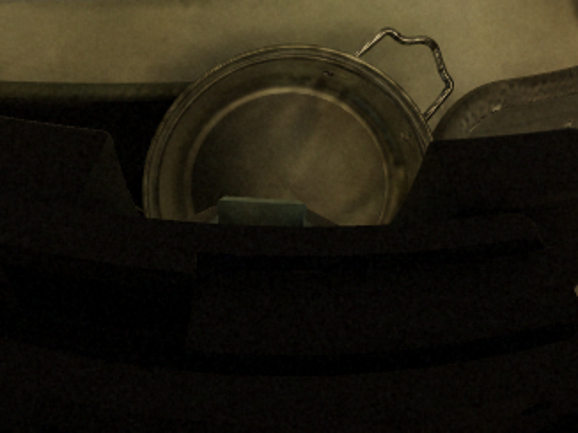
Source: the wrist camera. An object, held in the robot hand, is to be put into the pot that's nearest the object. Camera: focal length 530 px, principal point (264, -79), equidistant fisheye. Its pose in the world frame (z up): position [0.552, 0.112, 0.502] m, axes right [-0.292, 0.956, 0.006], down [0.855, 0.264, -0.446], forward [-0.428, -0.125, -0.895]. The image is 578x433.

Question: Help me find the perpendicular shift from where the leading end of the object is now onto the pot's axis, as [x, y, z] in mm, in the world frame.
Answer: [-17.0, 6.8, 0.0]
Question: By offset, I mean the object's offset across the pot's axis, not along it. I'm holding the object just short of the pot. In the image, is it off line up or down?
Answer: down
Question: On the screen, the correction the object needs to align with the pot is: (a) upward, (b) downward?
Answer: (a) upward
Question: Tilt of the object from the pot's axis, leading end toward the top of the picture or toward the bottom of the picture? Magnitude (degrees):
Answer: Hard to tell from this view: somewhere between 50° up and 24° down. I'd look again from closer, or from another side.
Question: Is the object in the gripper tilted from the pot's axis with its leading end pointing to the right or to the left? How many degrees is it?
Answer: Unclear from this view: probably between 34° left and 41° right. A closer look or another angle would help.
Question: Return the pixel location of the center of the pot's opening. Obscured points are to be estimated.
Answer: (295, 189)
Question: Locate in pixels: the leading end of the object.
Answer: (260, 234)
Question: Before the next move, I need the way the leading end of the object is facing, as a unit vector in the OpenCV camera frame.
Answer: [-0.01, 0.45, 0.90]
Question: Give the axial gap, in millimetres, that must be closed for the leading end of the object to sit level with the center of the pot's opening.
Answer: Can't tell exactly when looking along the axis: about 0 to 13 mm. A side view would settle it.
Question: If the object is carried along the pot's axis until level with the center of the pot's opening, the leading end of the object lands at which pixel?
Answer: (260, 231)
